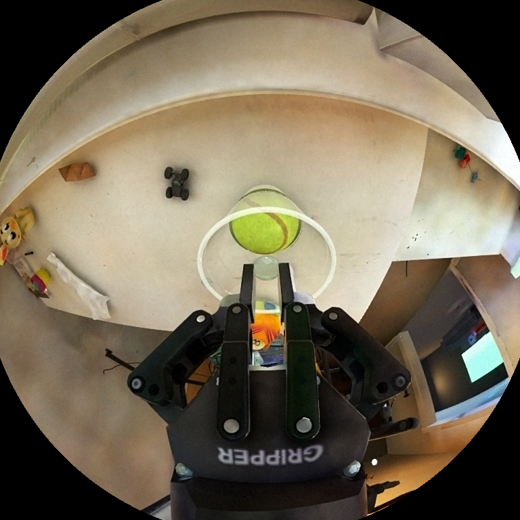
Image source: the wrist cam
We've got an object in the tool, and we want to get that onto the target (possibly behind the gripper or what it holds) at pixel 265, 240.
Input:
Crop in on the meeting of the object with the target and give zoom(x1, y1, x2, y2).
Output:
zoom(230, 200, 330, 300)
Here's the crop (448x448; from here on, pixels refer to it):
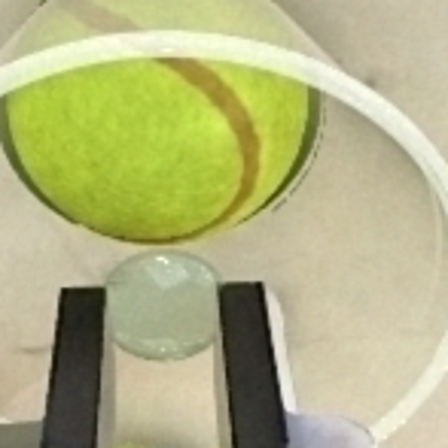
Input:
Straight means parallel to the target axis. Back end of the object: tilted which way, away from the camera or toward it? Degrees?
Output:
Toward the camera, 6°
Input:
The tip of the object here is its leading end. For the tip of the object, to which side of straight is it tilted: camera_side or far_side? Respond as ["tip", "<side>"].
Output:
["tip", "far_side"]
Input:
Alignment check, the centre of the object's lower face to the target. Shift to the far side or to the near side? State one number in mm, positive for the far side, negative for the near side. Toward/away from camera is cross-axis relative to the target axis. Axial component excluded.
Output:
-1.5
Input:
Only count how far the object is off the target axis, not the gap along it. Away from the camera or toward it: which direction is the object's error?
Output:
Away from the camera.
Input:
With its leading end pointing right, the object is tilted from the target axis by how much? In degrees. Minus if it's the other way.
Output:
0
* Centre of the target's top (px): (161, 180)
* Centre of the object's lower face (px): (163, 295)
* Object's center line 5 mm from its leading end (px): (164, 314)
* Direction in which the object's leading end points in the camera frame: [0.01, -0.56, 0.83]
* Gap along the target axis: 30.4 mm
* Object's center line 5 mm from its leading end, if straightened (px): (164, 317)
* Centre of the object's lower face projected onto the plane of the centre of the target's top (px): (159, 187)
